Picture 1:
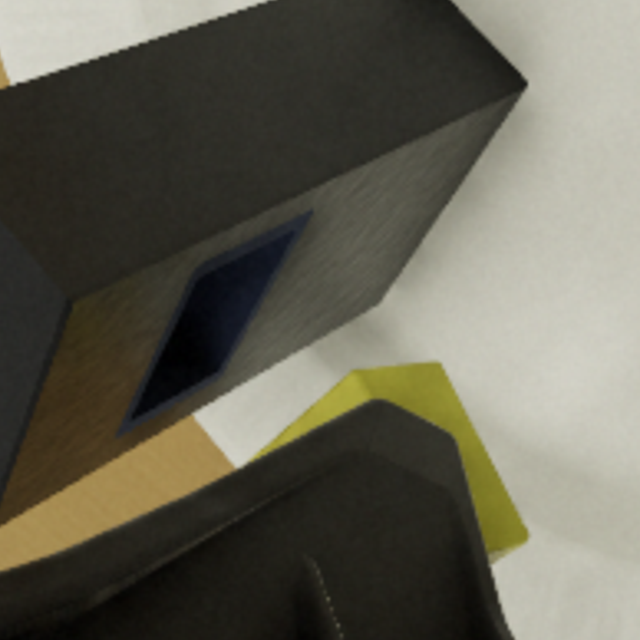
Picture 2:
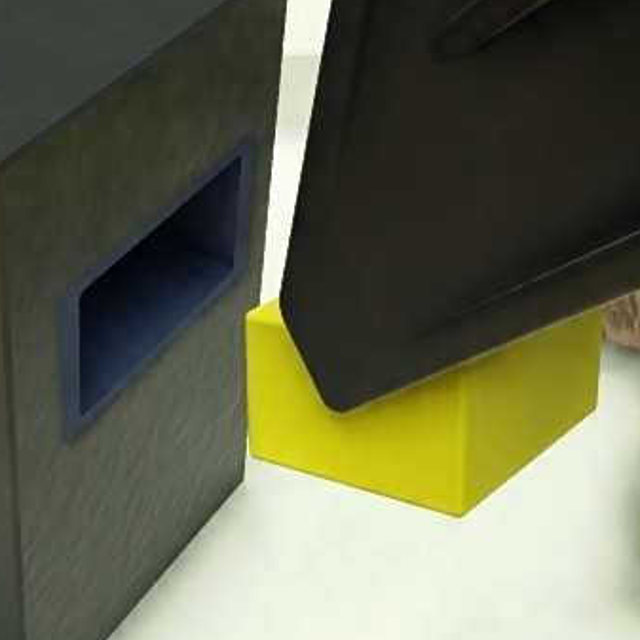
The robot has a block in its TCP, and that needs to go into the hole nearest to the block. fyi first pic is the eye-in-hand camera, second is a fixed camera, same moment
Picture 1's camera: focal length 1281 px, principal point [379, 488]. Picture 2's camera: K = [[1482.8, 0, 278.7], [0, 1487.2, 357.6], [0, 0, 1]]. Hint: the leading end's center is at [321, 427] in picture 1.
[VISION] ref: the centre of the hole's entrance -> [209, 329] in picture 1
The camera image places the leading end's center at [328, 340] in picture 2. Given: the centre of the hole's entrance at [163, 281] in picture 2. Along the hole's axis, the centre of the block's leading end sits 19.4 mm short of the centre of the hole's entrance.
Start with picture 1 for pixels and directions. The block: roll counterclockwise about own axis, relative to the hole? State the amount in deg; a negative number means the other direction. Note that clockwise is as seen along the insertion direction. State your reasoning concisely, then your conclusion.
Across its leading end, its midline runs from [253, 484] to [398, 361]
Matched to the hole, that would run from [274, 479] to [376, 365]
So it's rolled about 13° clockwise
So: -13
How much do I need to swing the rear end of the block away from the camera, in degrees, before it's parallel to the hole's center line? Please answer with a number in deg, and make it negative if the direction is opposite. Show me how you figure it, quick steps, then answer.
If it were straight, the block would be seen about 79° from end-on
It's seen about 74° from end-on
Its rear end leans 79 - 74 = 5° toward the camera, so its leading end points away from the camera
So: 5
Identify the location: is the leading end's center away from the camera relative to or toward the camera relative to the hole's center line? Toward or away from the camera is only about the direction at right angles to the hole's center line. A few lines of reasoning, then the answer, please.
Picture 1: leading end at [321, 427], hole at [209, 329]
Picture 2: leading end at [328, 340], hole at [163, 281]
Let g be the gap along the axis, d the offset away from picture 1's camera, and s the offset to the right in picture 1
s ≈ 2.5 mm
In picture 1 it looks 18.1 mm out along the axis: 0.96 g + 0.29 d = 18.1
In picture 2 it looks -1.2 mm across the axis (down is positive): 0.99 d + 0.17 s = -1.2
Solving: g = 19.4 mm, d = -1.6 mm
So: toward
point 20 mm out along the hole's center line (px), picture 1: [311, 445]
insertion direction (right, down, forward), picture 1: [-0.66, -0.74, 0.12]
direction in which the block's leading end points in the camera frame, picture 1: [-0.43, -0.87, 0.22]
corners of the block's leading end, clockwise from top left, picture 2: [241, 311], [403, 233], [401, 364], [245, 459]
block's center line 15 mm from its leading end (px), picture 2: [451, 368]
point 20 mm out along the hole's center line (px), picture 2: [322, 349]
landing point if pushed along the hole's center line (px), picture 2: [177, 276]
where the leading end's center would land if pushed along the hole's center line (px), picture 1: [221, 313]
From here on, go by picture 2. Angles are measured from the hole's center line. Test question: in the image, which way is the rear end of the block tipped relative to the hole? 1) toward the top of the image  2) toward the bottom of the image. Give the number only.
1
